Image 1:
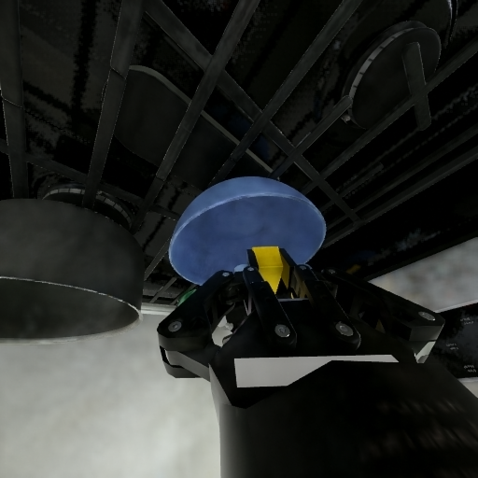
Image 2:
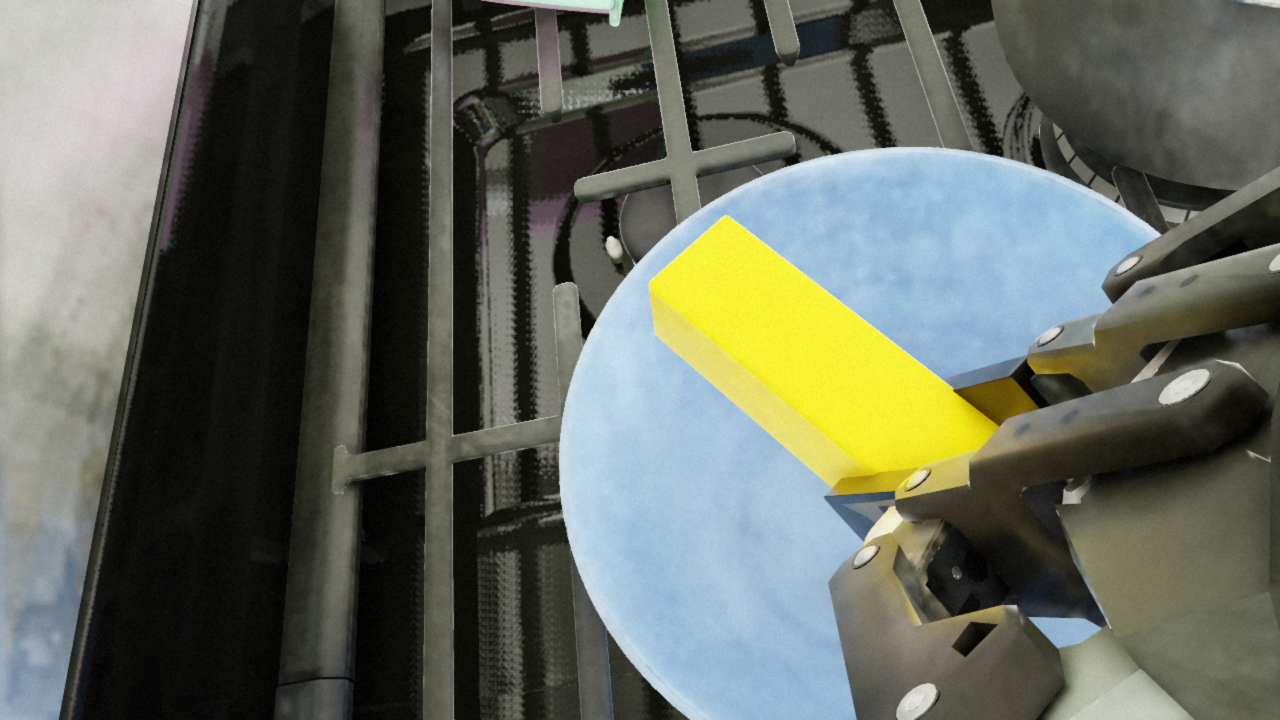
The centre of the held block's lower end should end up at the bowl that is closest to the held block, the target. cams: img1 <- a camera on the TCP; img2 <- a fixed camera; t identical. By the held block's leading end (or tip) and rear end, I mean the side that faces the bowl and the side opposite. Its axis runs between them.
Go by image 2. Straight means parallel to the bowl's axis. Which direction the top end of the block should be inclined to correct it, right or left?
It should be inclined to the left.
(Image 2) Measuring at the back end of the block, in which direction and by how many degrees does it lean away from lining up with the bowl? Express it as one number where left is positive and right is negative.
-8.1°
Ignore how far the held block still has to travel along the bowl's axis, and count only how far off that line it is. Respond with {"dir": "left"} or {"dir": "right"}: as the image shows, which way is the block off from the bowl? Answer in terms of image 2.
{"dir": "left"}
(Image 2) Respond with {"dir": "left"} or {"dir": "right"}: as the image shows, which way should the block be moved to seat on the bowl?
{"dir": "right"}
